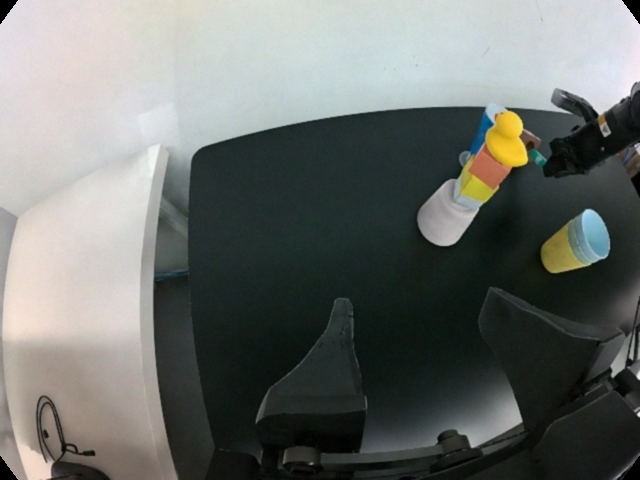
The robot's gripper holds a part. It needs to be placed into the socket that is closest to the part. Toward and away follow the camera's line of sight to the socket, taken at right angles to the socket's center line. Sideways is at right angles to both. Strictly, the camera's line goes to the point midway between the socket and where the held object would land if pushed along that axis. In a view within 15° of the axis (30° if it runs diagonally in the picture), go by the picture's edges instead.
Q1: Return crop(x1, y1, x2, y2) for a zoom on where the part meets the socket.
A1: crop(480, 120, 580, 220)
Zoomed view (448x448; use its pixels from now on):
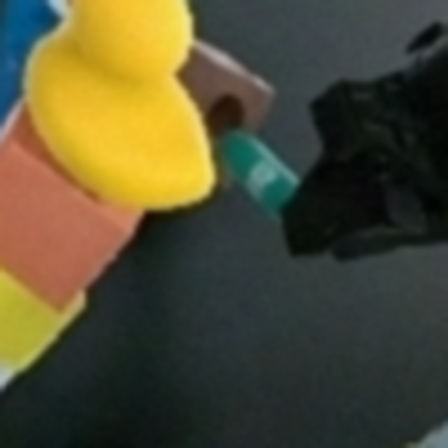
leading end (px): (231, 145)
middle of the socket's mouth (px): (225, 117)
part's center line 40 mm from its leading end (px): (282, 195)
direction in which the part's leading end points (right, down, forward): [0.02, -0.72, 0.69]
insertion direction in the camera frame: [0.07, -0.69, 0.72]
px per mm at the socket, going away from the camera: 1.7

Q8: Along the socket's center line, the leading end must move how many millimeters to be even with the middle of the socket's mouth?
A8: Unclear from this far: probably 0 to 38 mm. A closer look would settle it.
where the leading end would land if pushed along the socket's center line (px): (230, 143)
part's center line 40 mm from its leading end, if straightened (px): (281, 190)

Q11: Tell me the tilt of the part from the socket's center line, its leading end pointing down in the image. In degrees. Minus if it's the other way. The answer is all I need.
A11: -2

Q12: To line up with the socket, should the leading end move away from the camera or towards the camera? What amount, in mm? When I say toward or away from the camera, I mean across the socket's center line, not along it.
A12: Can't tell exactly from this view: probably between 17.0 mm towards and 5.0 mm towards. A closer look or another angle would help.

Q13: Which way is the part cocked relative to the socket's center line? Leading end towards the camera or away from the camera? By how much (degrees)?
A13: towards, 3°

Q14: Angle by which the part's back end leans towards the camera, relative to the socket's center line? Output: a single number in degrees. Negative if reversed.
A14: -3
